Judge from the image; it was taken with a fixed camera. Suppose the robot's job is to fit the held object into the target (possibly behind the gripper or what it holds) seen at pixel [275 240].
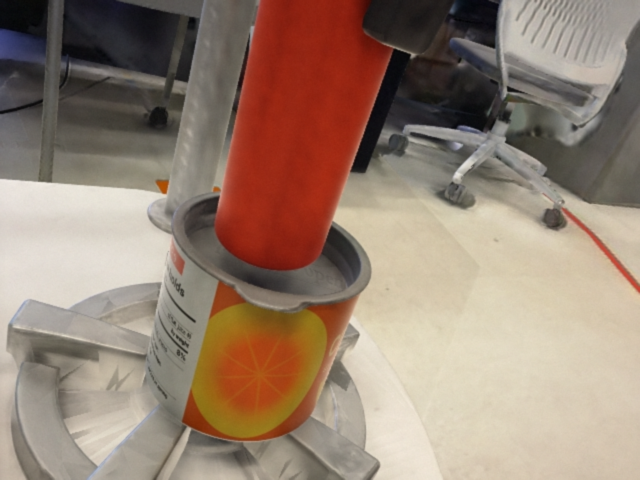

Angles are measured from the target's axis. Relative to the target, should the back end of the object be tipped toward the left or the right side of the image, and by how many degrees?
Toward the right side, 2 degrees

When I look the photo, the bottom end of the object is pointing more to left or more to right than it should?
right

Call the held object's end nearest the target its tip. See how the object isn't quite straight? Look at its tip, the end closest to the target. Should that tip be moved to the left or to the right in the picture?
Left

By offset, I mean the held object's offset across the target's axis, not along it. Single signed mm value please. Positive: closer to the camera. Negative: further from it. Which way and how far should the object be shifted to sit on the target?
-5

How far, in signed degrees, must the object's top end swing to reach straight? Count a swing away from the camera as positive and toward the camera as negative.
+7°

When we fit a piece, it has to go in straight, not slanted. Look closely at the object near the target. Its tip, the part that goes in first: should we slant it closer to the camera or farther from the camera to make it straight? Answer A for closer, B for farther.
A

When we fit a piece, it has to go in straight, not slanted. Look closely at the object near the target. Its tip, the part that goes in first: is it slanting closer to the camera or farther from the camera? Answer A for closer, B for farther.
B

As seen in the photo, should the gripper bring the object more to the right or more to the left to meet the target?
It should bring it more to the right.
